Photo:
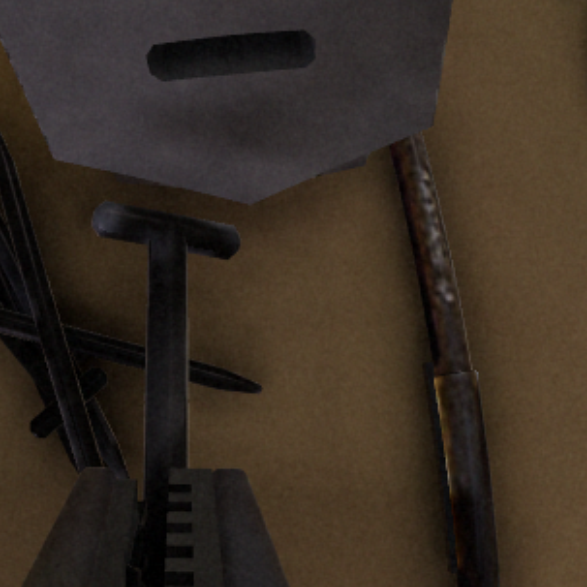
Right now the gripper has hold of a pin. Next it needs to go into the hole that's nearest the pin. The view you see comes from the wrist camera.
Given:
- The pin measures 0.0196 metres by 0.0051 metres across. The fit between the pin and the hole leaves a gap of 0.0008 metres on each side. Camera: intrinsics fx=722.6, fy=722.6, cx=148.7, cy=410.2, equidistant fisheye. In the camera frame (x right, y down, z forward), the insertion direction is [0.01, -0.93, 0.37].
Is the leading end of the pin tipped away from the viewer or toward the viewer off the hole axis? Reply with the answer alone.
Toward

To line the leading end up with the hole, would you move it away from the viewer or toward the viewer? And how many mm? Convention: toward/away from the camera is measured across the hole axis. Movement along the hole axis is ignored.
15.4 mm toward

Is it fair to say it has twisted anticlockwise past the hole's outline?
No

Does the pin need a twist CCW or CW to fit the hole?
It needs a 27° twist CCW.

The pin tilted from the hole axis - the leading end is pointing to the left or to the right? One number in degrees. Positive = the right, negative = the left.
1

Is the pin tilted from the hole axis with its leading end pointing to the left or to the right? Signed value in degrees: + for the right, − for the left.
1

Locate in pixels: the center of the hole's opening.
[231, 55]

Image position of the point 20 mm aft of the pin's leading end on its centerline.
[166, 354]

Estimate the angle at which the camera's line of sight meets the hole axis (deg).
40

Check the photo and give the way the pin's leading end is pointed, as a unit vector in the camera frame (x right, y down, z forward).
[0.02, -0.94, 0.35]

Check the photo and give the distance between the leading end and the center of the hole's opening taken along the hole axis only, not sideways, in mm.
14.0

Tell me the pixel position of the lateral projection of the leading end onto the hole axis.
[238, 132]

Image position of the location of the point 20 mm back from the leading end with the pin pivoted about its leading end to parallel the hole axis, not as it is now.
[168, 351]

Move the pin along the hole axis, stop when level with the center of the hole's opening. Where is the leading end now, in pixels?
[167, 139]

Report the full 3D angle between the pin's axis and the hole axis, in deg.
2
